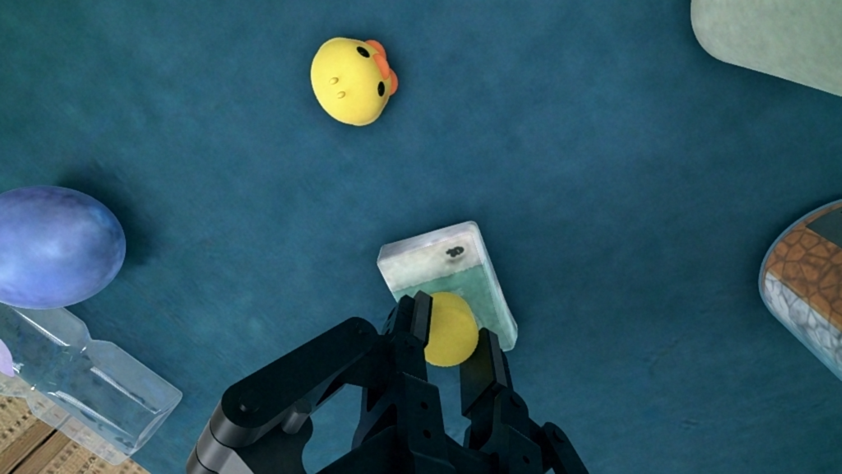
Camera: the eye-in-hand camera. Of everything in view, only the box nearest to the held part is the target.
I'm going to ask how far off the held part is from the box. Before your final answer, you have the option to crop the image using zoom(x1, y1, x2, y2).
zoom(320, 174, 620, 474)
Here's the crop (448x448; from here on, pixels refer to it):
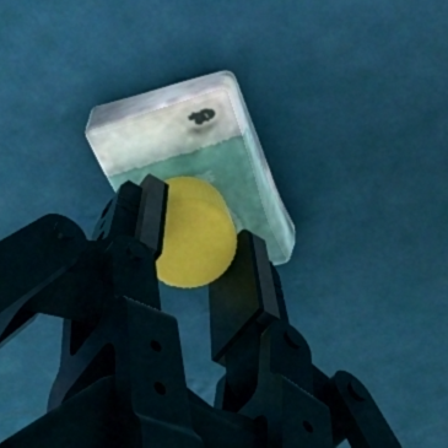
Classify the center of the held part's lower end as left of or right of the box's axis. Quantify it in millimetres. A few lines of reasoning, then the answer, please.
Leading end at (183,218), box at (192,199)
Gap along the axis ≈ 6.2 mm
Pushed straight on, it lands at (184,207)
Its miss has a component of 6.6 px left
Scale that way ≈ 2.95 px/mm
Offset = 6.6 / 2.95 = 2.2 mm
=> Left, 2.2 mm
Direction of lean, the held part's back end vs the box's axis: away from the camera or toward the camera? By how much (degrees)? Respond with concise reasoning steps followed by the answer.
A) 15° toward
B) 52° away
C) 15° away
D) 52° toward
Leading end at (183,218)
10 mm back along its center line: (186,231)
If it were straight, that would be at (180,238)
The difference has a component of 6.4 px toward the camera
At about 2.47 px/mm, that's 6.4 / 2.47 = 2.6 mm
Its back end leans asin(2.6 / 10) = 15° that way, so its leading end points away from the camera
=> A
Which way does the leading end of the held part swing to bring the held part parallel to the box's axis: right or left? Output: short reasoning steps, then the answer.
Leading end at (183,218)
10 mm back along its center line: (186,231)
If it were straight, that would be at (180,238)
The difference has a component of 4.7 px right
At about 3.16 px/mm, that's 4.7 / 3.16 = 1.5 mm
Its back end leans asin(1.5 / 10) = 9° that way, so its leading end points left
=> Right
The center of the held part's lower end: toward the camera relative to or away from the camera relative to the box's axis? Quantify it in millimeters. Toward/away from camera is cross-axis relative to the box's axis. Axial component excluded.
Away, 3.4 mm
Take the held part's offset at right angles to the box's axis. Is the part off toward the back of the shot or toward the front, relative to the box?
Toward the back
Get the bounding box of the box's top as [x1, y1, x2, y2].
[82, 88, 294, 291]
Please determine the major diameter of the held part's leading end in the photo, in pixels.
90 px
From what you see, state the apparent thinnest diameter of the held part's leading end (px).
83 px
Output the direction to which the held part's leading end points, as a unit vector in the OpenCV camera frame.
[-0.04, -0.21, 0.98]
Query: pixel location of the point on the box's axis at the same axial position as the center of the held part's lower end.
(190,211)
